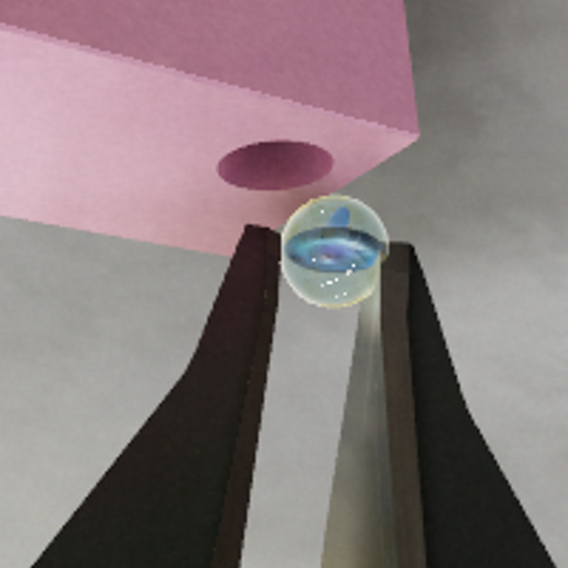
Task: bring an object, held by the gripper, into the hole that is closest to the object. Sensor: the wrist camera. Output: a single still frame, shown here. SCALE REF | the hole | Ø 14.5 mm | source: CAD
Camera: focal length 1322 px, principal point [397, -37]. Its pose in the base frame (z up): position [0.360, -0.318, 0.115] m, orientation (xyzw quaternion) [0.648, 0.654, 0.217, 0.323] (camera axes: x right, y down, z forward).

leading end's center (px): [335, 202]
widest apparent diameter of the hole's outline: 117 px
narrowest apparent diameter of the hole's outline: 50 px
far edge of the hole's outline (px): [278, 190]
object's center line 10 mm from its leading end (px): [333, 273]
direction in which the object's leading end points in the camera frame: [-0.01, -0.77, 0.63]
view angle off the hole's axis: 65 degrees
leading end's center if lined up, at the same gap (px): [276, 177]
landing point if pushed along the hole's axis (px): [334, 191]
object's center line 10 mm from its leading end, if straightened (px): [341, 276]

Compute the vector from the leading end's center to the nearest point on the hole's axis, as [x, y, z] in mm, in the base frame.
[-9.2, -6.1, 3.5]

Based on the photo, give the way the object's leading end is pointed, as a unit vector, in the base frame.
[-0.10, -0.14, -0.98]

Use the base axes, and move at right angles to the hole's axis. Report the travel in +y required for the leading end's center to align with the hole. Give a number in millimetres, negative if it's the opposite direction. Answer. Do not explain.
-6.1

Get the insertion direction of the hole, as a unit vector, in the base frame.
[-0.21, -0.22, -0.95]

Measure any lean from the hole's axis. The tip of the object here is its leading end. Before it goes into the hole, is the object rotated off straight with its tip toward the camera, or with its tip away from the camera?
It's rotated with its tip away from the camera.

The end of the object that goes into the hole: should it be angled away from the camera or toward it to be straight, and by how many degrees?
Toward the camera, 6°

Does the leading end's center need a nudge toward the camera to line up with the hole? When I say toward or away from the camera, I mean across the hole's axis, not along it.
yes

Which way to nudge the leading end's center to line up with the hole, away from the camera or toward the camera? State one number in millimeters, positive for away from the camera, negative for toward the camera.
-9.0

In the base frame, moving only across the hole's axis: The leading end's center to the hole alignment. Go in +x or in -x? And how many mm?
-x, 9.2 mm
